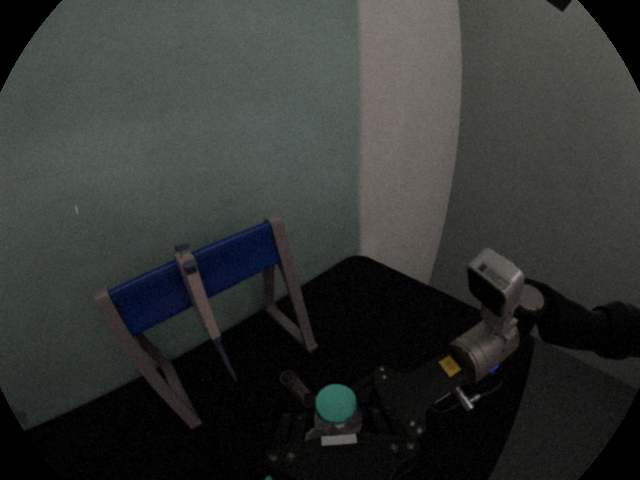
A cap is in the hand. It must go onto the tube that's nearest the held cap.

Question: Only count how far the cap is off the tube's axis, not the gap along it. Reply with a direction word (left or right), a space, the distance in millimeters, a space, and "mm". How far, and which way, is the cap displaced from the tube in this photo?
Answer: left 11.3 mm
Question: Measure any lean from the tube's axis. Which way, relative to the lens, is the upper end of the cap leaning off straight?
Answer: Toward the lens
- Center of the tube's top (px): (347, 417)
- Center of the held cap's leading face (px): (335, 405)
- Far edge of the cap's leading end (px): (338, 387)
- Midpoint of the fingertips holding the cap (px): (334, 394)
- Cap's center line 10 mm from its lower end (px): (335, 403)
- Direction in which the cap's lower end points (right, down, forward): [0.03, 0.76, 0.65]
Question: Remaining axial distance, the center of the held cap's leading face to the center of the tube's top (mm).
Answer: Hard to tell from this far: about 8 to 32 mm. A closer look would help.
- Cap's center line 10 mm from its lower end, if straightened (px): (335, 401)
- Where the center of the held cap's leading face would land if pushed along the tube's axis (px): (334, 413)
